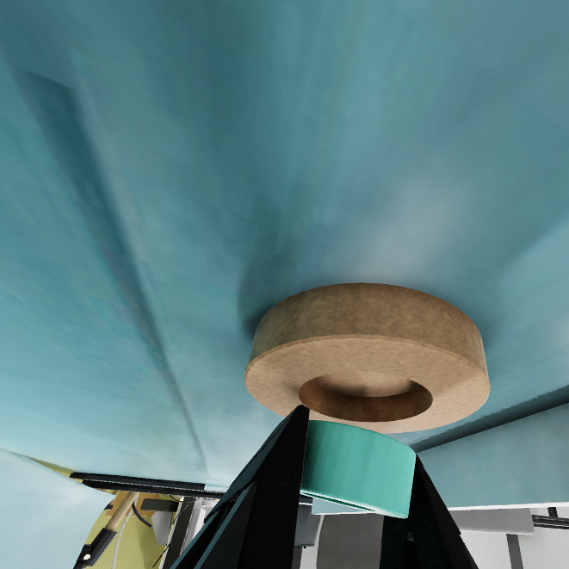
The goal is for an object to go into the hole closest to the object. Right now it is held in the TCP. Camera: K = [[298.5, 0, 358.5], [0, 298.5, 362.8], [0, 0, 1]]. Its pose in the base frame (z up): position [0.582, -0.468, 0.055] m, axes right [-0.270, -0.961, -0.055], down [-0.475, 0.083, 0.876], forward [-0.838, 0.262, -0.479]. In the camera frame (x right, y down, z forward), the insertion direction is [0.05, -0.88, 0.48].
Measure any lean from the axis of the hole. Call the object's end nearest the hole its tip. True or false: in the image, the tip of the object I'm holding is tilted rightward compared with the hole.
True
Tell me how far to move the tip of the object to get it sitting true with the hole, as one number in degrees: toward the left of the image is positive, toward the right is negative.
10°
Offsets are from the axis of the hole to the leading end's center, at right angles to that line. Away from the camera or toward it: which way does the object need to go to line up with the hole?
toward
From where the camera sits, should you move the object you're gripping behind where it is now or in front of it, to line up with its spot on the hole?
In front
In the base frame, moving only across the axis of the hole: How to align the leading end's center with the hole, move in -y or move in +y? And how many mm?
4 mm -y
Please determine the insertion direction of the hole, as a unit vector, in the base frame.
[0.00, 0.00, -1.00]
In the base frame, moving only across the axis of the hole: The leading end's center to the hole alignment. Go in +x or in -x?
+x
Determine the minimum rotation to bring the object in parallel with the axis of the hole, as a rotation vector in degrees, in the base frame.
[9, -2, 0]
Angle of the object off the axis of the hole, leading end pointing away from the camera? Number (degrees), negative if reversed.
-1
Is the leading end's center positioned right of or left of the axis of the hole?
left
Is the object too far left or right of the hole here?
left
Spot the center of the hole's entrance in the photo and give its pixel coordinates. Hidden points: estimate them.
(364, 401)
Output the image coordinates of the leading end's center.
(352, 442)
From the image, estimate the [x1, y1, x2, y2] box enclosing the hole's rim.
[298, 371, 433, 422]
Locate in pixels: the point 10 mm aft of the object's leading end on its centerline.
(345, 472)
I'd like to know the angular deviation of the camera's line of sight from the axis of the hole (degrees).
69
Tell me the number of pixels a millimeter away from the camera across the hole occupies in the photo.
1.0
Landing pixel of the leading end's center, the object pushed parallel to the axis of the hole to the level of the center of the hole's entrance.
(355, 405)
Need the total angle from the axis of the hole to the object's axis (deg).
10
